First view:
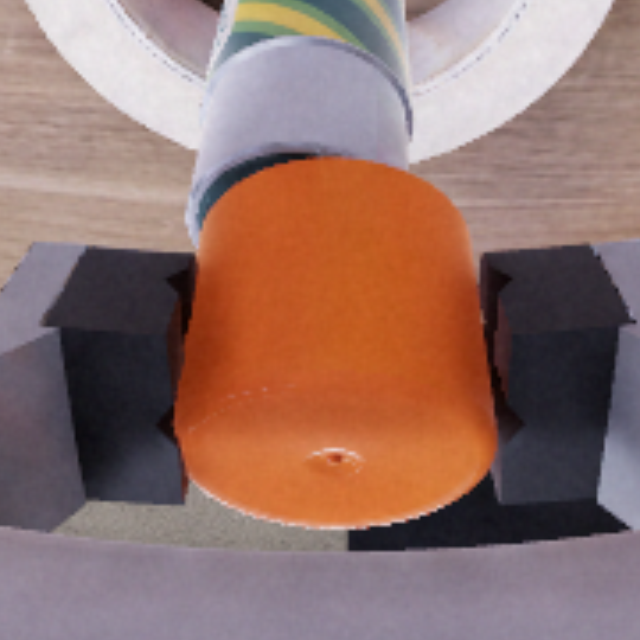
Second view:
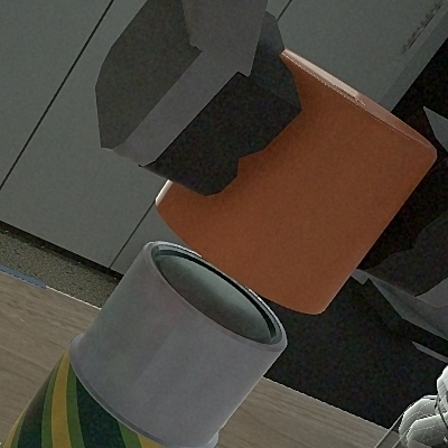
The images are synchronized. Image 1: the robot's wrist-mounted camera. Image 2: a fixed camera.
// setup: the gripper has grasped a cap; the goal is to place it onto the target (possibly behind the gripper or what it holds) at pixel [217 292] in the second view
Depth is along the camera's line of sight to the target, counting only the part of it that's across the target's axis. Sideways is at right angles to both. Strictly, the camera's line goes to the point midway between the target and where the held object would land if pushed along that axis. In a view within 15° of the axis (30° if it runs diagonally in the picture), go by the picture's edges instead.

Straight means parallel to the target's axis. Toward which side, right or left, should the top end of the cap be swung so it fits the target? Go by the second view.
right
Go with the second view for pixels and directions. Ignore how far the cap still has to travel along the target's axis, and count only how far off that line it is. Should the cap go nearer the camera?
No
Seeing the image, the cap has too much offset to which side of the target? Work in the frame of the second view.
The left
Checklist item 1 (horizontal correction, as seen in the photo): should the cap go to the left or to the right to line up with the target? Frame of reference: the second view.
Right
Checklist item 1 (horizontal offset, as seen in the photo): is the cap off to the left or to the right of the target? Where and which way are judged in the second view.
Left
